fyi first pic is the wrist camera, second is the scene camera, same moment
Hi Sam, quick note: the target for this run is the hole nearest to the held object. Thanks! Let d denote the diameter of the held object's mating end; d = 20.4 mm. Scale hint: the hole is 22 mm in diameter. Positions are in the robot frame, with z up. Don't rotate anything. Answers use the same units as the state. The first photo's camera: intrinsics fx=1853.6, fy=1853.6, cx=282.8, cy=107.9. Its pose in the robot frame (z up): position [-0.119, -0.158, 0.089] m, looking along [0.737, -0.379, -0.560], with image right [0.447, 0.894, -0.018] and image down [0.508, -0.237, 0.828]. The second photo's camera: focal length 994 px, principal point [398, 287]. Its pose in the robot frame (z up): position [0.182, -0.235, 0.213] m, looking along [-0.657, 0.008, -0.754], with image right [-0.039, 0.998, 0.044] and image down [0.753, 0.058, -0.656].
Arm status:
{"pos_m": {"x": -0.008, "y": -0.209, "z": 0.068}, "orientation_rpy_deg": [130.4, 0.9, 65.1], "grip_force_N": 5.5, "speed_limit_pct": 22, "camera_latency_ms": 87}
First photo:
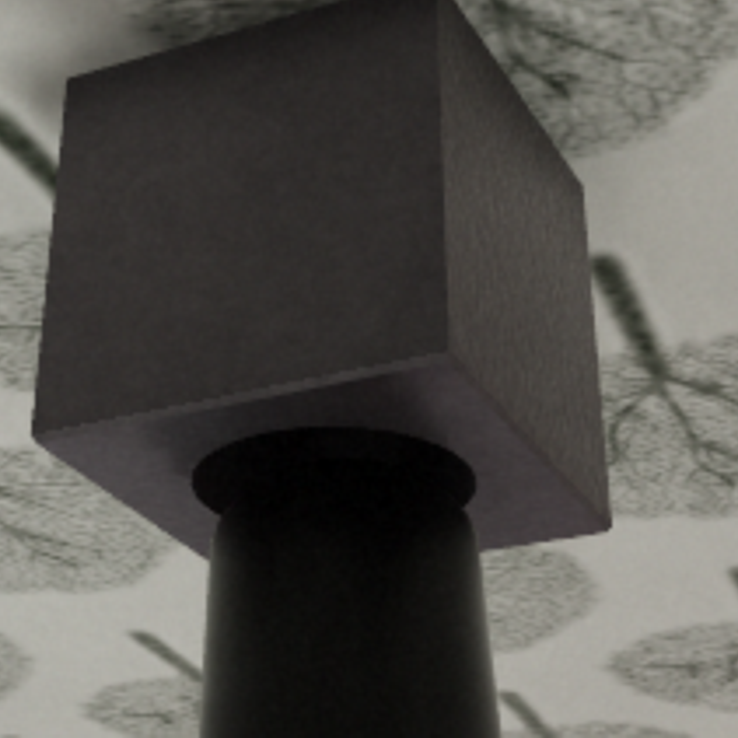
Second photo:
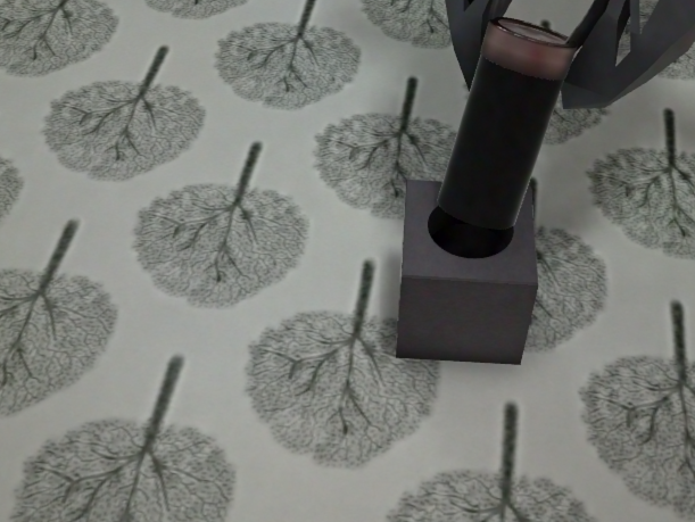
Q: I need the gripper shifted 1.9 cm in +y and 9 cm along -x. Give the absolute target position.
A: {"x": -0.098, "y": -0.190, "z": 0.068}
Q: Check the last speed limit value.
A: 22%
